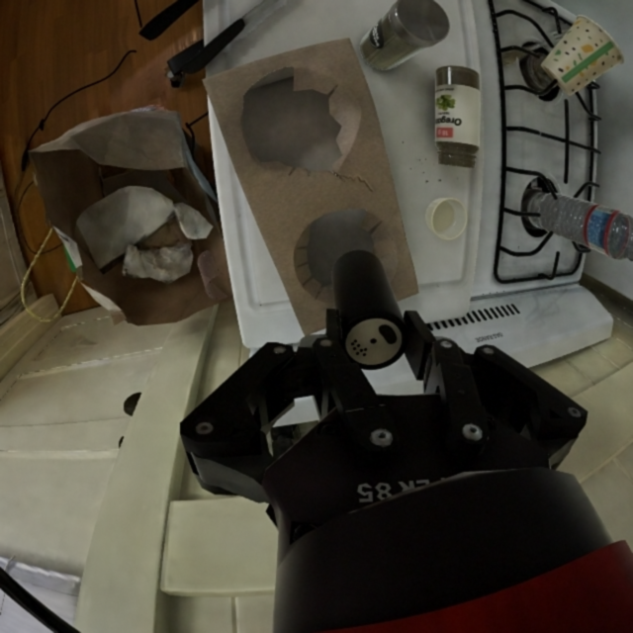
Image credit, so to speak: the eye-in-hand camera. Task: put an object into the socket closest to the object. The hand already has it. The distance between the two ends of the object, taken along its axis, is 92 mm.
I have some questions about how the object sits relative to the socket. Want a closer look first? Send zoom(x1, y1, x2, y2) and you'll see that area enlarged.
zoom(260, 170, 500, 410)
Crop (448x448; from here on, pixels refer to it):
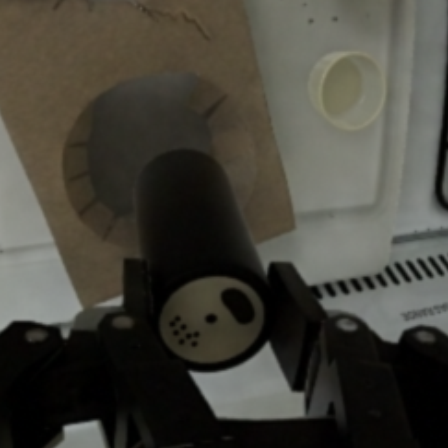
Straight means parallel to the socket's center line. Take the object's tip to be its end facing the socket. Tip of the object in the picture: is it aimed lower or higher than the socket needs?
higher
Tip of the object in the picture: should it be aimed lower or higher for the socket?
lower
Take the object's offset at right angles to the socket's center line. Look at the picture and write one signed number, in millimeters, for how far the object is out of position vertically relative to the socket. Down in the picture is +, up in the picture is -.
+11 mm
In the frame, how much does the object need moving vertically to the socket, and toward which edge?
11 mm, toward the top edge
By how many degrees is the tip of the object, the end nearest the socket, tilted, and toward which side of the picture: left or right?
10.5° to the right
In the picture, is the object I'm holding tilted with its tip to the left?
No
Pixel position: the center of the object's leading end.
[182, 193]
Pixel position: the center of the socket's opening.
[163, 165]
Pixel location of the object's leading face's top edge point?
[184, 147]
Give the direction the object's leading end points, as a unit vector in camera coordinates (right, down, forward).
[0.02, -0.51, 0.86]
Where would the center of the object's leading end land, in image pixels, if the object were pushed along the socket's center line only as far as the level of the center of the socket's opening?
[178, 189]
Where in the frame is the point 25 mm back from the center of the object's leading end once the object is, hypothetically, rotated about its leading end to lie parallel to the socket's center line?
[200, 216]
